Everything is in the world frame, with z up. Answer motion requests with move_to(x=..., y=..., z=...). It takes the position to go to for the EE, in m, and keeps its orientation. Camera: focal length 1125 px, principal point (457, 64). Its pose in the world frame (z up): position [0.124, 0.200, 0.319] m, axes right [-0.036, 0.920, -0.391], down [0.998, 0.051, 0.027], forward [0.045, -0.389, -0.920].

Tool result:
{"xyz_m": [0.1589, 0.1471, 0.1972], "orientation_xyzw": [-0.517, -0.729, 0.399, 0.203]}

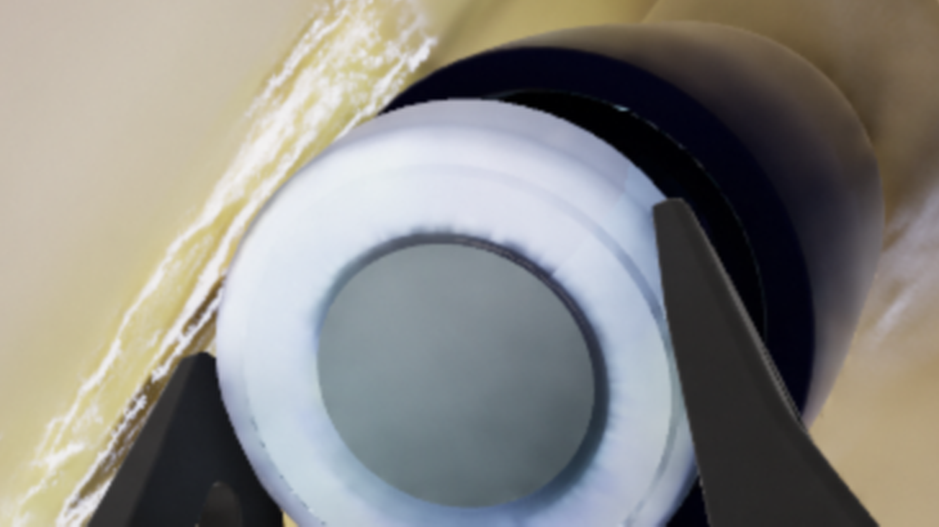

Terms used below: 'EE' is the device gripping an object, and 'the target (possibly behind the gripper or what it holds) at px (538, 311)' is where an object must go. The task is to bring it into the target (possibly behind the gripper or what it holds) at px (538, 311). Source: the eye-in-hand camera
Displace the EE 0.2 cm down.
move_to(x=0.1589, y=0.1471, z=0.1952)
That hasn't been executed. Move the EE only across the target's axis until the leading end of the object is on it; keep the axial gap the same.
move_to(x=0.1600, y=0.1501, z=0.1972)
